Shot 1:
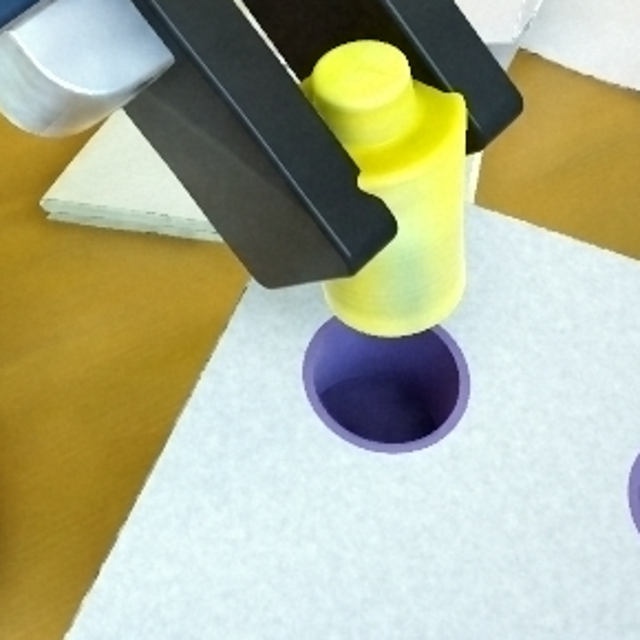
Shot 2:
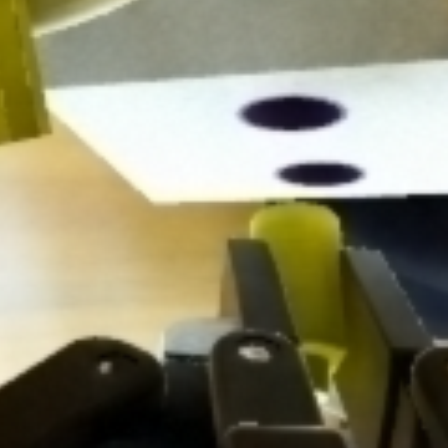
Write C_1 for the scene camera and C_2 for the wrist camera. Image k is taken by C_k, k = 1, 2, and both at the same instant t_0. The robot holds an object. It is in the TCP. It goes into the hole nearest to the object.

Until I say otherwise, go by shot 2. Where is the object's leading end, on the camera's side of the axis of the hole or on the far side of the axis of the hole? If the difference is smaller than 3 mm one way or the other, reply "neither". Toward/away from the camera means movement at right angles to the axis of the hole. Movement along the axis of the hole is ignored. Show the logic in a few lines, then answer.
Shot 2: leading end at [294, 223], hole at [291, 114]
Shot 1: leading end at [393, 280], hole at [385, 375]
Let g be the gap along the axis, d the offset away from shot 2's camera, and s the offset to the right in shot 2
s ≈ 0.2 mm
In shot 2 it looks 19.9 mm out along the axis: 0.94 g + 0.34 d = 19.9
In shot 1 it looks -1.6 mm across the axis (right is positive): 0.96 d + 0.28 s = -1.6
Solving: g = 21.8 mm, d = -1.7 mm
Final answer: neither
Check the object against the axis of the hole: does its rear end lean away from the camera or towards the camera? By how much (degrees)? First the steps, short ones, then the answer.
If it were straight, the object would be seen about 76° from end-on
It's seen about 62° from end-on
Its rear end leans 76 - 62 = 14° towards the camera, so its leading end points away from the camera
Final answer: towards, 14°
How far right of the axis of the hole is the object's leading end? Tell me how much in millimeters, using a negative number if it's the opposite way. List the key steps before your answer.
Leading end at [294, 223], hole at [291, 114]
Gap along the axis ≈ 21.8 mm
Pushed straight in, it lands at [292, 111]
Its miss has a component of 1.0 px right
Scale that way ≈ 5.26 px/mm
Offset = 1.0 / 5.26 = 0.2 mm
Final answer: 0.2
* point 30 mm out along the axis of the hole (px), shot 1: [415, 250]
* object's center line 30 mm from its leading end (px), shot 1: [361, 84]
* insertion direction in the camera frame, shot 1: [0.06, 0.58, 0.81]
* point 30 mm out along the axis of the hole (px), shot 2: [294, 269]
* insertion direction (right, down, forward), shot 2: [0.05, -0.93, 0.38]
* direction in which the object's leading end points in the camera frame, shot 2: [0.08, -0.80, 0.59]
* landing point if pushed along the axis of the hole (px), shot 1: [374, 367]
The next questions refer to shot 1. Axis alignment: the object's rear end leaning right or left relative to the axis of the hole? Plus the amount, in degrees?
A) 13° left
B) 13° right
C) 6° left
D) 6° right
A
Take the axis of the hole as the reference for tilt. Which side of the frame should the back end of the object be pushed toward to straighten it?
Right
